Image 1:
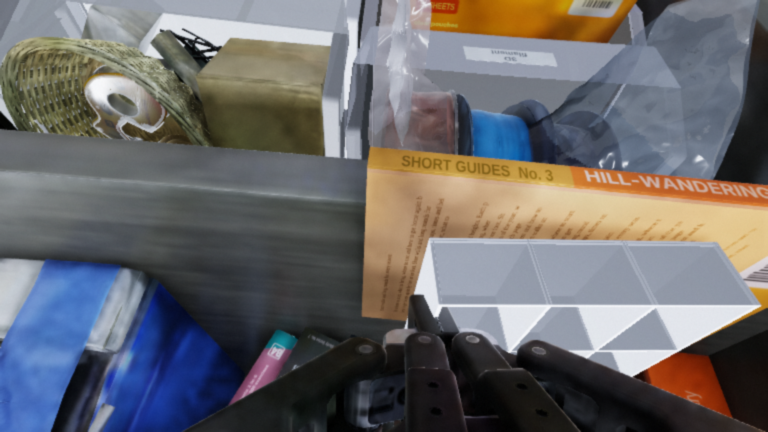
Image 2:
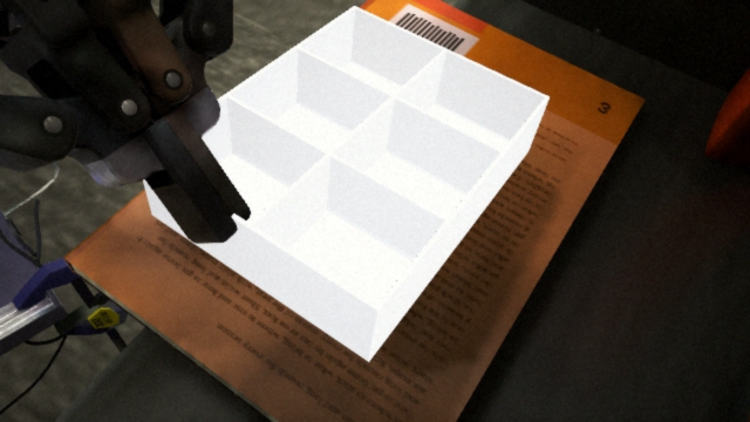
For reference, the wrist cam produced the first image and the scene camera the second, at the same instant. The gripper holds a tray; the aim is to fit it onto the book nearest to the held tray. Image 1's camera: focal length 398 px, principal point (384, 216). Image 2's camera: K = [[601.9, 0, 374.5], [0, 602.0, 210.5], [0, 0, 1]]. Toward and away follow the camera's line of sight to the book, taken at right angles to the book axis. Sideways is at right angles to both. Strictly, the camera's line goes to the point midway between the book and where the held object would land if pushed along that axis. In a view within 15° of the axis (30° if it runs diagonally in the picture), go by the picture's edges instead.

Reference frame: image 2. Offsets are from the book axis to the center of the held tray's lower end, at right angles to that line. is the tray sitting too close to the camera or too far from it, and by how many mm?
too close to the camera, 17.9 mm

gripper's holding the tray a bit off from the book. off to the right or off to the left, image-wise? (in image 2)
to the left

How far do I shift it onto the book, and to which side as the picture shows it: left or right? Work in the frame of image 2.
14.3 mm to the right

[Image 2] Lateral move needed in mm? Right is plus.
14.3 mm

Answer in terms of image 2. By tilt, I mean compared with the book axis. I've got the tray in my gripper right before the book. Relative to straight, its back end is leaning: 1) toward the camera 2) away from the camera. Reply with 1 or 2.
2
